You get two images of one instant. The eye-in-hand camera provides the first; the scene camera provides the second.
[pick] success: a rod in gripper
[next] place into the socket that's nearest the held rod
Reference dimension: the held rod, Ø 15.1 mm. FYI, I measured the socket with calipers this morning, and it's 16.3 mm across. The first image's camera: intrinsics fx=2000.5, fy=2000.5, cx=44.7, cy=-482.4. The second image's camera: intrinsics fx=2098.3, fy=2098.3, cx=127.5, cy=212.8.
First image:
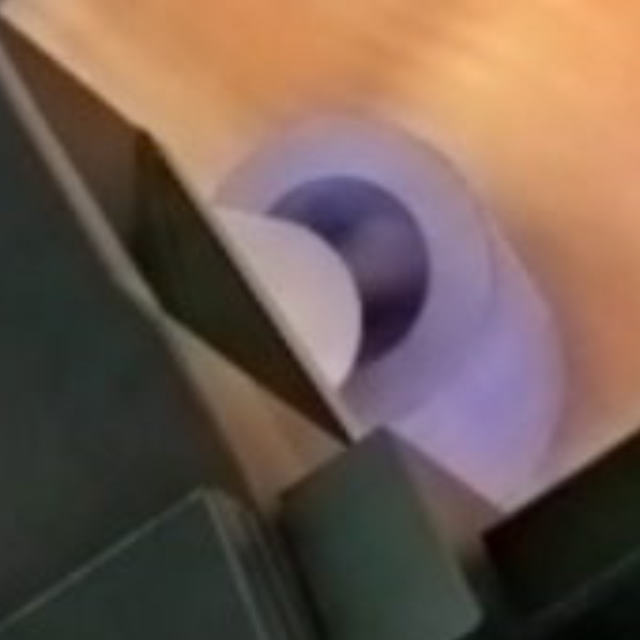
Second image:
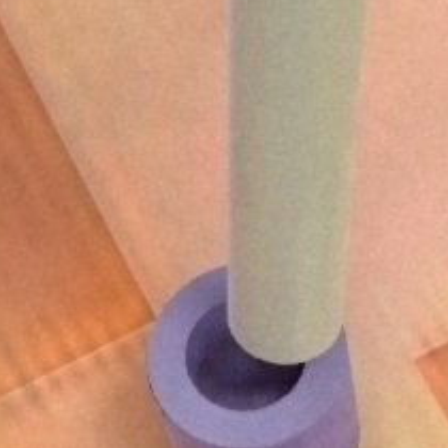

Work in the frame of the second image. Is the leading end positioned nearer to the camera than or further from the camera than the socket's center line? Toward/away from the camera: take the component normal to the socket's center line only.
further

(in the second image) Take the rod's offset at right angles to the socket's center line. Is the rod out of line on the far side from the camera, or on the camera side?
On the far side from the camera, 1.8 mm.

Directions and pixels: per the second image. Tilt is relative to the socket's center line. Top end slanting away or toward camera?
away

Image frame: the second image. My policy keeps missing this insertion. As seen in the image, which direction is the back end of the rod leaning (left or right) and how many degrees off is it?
Right, 8.7 degrees
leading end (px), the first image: x=274, y=316
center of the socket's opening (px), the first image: x=335, y=270
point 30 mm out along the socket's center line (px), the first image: x=228, y=148
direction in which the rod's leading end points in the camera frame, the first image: [0.40, 0.36, 0.84]
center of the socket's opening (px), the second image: x=245, y=353
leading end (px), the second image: x=285, y=318
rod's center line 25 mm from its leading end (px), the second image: x=289, y=198
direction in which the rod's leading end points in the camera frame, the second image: [0.04, 0.63, 0.78]
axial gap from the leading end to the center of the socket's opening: 4.3 mm
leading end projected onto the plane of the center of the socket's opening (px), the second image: x=287, y=330
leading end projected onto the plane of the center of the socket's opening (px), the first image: x=288, y=331

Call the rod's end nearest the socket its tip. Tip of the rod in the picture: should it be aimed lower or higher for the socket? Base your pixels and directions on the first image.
lower

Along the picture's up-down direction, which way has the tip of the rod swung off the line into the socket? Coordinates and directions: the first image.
Upward
